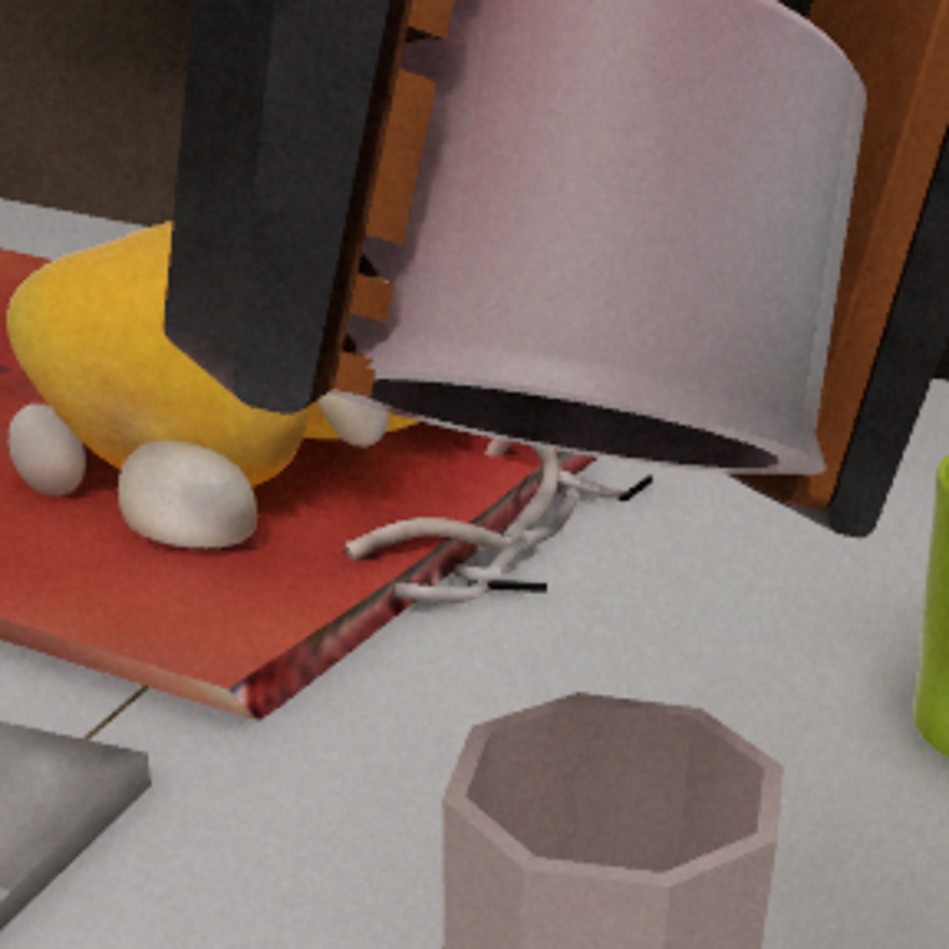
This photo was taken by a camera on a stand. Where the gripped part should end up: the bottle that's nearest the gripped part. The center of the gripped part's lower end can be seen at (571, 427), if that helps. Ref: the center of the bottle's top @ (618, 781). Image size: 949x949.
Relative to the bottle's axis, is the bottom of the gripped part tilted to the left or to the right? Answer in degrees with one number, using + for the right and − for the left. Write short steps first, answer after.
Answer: Bottom at (571, 427)
20 mm back along its center line: (617, 87)
If it were straight, that would be at (587, 71)
The difference has a component of 28.5 px to the right
At about 17.85 px/mm, that's 28.5 / 17.85 = 1.6 mm
Its tail end leans asin(1.6 / 20) = 5° that way, so its bottom points to the left
Answer: -5

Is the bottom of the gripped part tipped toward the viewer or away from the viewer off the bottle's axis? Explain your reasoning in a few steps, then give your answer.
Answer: If it were straight, the gripped part would be seen about 69° from end-on
It's seen about 96° from end-on
Its tail end leans 96 - 69 = 27° away from the viewer, so its bottom points toward the viewer
Answer: toward

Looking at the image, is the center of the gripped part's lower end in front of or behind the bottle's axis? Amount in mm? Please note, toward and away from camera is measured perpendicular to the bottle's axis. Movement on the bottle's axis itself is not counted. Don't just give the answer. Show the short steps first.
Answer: Bottom at (571, 427), bottle at (618, 781)
Gap along the axis ≈ 25.0 mm
Pushed straight on, it lands at (555, 768)
Its miss has a component of 8.0 px away from the viewer
Scale that way ≈ 7.85 px/mm
Offset = 8.0 / 7.85 = 1.0 mm
Answer: behind, 1.0 mm

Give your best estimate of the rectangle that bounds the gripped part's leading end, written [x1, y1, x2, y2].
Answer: [303, 367, 824, 476]
